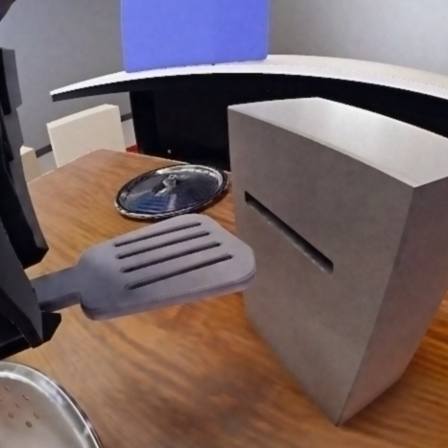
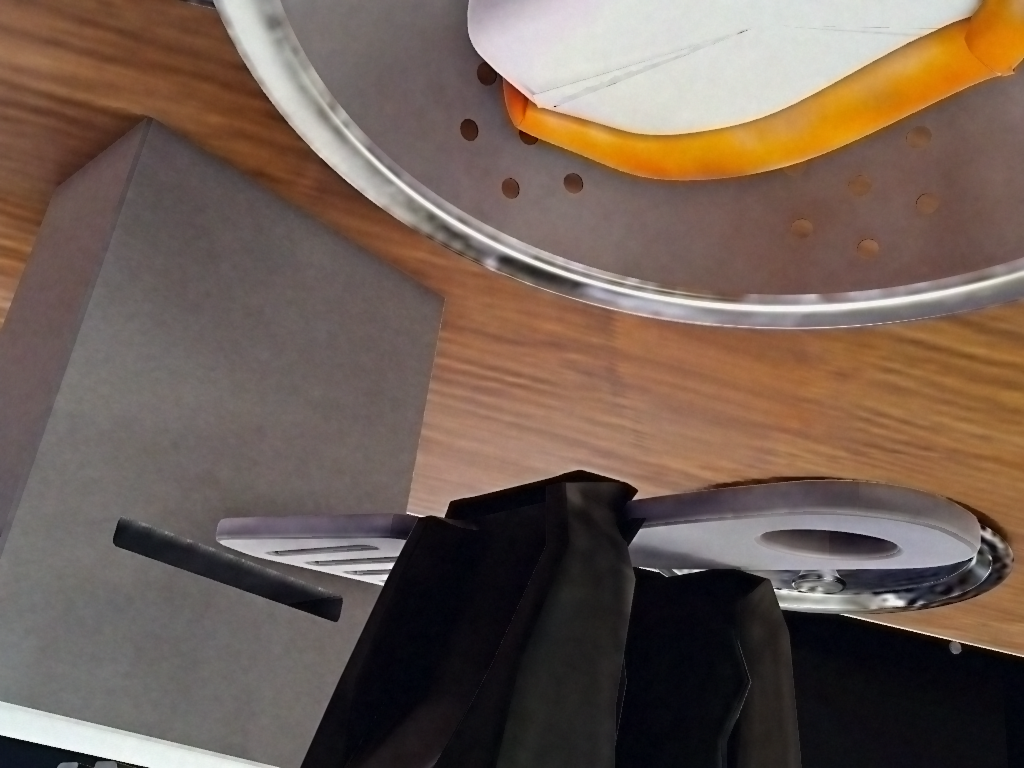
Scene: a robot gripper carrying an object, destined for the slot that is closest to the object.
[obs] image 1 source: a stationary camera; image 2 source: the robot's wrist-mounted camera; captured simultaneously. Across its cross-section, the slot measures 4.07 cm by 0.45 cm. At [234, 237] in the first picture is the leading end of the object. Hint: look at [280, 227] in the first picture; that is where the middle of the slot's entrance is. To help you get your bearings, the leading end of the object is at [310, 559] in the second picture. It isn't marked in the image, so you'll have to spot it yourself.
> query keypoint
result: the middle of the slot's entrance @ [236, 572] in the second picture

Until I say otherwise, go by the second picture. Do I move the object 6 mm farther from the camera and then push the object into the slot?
No. That move goes the wrong way. Tilt the object's rear end 5° up in the image and 3° farther from the camera, pivoting on its leading end. Roll it 6° clockwise, as seen from its rear end. Shift the object 6 mm closer to the camera. Then slide it straight in.

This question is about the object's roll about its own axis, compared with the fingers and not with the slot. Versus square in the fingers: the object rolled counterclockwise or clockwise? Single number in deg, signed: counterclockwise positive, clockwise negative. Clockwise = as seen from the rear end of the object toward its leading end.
10
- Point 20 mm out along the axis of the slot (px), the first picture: [208, 253]
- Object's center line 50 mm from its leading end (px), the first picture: [43, 293]
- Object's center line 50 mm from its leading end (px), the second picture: [547, 545]
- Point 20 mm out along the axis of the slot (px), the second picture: [315, 556]
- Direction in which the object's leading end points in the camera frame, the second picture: [-0.69, 0.15, 0.71]
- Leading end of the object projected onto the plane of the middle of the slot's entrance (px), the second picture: [270, 568]
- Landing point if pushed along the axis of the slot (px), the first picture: [269, 225]

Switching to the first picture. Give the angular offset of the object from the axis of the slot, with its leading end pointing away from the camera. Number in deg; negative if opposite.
4

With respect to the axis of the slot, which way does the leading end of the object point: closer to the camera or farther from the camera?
Farther

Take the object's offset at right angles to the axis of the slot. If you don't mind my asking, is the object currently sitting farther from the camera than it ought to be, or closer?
farther
